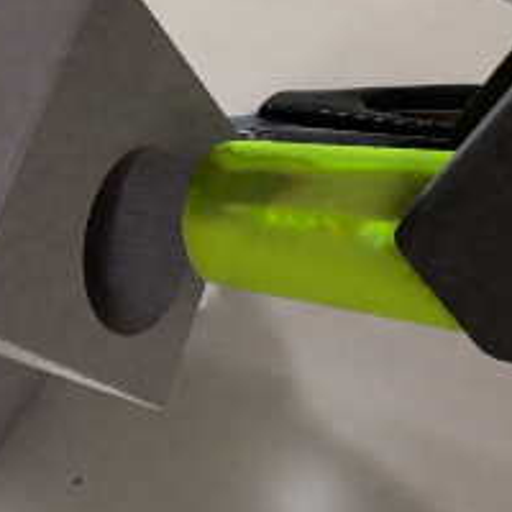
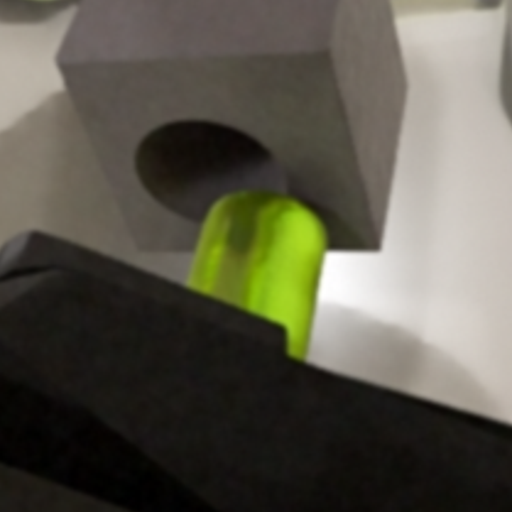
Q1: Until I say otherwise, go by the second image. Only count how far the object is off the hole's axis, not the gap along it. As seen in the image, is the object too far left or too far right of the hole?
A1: Too far right

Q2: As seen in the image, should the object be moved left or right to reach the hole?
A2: Left

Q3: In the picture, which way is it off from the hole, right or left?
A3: right

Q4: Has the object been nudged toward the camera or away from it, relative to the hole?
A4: Away from it
